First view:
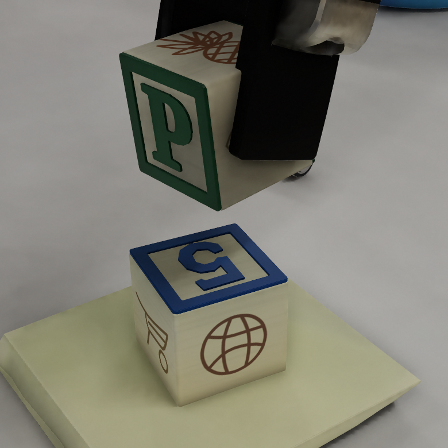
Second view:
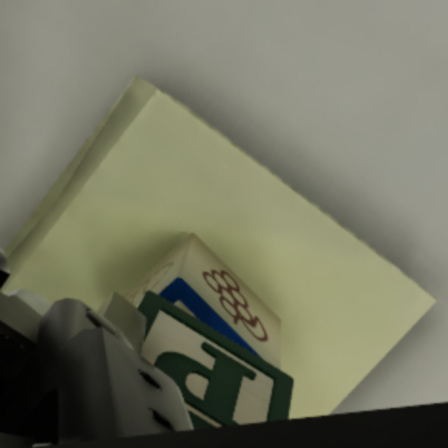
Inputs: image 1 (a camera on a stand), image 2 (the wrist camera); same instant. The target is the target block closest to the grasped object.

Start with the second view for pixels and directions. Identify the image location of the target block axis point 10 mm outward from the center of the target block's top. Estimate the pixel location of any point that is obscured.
(172, 396)
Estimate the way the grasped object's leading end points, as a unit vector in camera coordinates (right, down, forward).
[0.21, -0.27, 0.94]
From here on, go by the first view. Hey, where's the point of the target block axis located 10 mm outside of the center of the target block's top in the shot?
(206, 228)
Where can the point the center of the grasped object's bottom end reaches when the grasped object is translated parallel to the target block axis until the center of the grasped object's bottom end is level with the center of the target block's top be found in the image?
(228, 249)
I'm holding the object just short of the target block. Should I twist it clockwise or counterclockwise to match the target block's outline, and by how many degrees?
Clockwise, 15 degrees.
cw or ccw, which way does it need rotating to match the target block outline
cw
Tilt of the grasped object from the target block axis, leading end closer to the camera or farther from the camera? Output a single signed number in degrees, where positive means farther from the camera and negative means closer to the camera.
1
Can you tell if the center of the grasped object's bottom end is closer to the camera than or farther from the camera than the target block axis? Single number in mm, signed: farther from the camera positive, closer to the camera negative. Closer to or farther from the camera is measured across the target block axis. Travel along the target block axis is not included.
5.9
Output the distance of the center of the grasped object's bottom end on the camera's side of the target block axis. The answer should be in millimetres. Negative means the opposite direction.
-5.9
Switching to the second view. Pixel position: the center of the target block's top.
(178, 373)
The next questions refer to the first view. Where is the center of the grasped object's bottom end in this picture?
(227, 167)
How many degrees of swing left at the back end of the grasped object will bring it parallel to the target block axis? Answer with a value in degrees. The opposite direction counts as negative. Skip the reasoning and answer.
-5
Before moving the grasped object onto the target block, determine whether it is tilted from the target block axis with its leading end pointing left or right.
Right
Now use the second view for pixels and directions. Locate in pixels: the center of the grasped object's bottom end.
(179, 395)
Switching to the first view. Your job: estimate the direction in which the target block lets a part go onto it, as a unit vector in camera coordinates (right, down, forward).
[-0.06, 0.85, 0.52]
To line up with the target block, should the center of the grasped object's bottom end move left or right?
Left
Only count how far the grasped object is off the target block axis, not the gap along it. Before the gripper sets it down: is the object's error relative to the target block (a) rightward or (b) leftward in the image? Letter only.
a
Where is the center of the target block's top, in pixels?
(207, 263)
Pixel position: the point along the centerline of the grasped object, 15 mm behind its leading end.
(220, 109)
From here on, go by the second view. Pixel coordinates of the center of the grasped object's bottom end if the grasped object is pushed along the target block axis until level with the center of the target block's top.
(192, 339)
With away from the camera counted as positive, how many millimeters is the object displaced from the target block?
-7.9 mm
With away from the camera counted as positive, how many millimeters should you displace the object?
7.9 mm
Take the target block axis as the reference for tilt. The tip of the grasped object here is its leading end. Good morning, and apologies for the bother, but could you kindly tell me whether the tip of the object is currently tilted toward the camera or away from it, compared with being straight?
Toward
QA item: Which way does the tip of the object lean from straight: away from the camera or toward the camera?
The tip leans 3° toward the camera.
